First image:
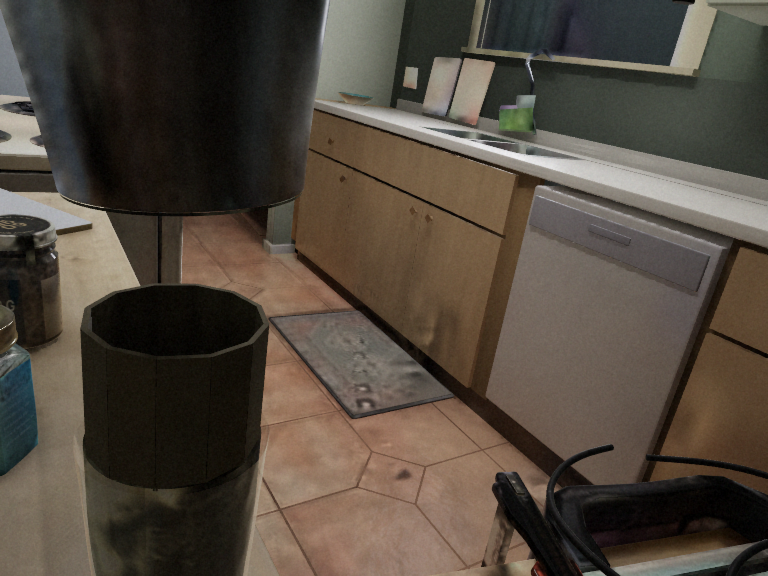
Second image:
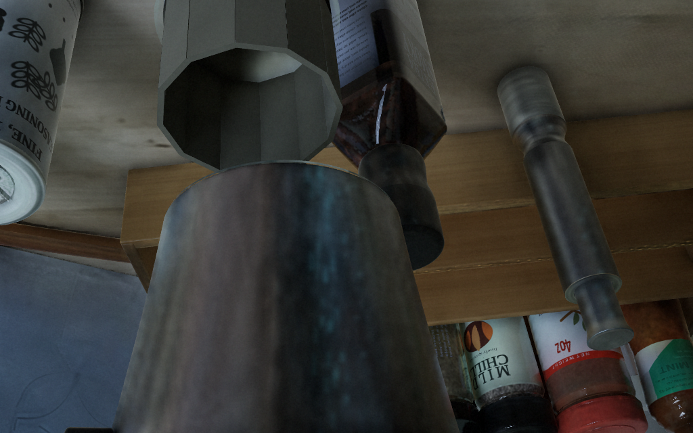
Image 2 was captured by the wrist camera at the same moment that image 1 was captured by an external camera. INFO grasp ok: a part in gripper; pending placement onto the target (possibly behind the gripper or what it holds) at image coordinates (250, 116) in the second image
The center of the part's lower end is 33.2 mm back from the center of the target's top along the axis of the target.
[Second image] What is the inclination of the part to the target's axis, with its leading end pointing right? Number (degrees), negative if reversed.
2

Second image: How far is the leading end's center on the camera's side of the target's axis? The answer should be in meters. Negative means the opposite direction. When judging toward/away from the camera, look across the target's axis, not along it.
-0.0003

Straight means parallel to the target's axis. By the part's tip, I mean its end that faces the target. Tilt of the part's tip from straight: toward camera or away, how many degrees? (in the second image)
Toward, 5°

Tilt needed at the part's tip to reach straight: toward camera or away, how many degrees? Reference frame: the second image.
Away, 5°
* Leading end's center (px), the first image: x=188, y=187
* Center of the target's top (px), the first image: x=179, y=315
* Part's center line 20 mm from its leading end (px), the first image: x=181, y=87
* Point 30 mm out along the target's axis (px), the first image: x=182, y=194
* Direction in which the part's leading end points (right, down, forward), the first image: [-0.06, 0.93, 0.37]
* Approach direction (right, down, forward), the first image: [-0.15, 0.92, 0.36]
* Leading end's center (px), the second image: x=283, y=231
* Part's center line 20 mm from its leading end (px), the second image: x=283, y=320
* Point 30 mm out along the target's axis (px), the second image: x=252, y=219
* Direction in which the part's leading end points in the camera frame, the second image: [-0.05, -0.84, 0.54]
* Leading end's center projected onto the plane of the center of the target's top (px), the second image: x=277, y=116
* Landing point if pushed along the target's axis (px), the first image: x=184, y=327

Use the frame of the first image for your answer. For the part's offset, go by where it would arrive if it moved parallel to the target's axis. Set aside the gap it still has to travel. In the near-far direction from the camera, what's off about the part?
It's too near the camera.
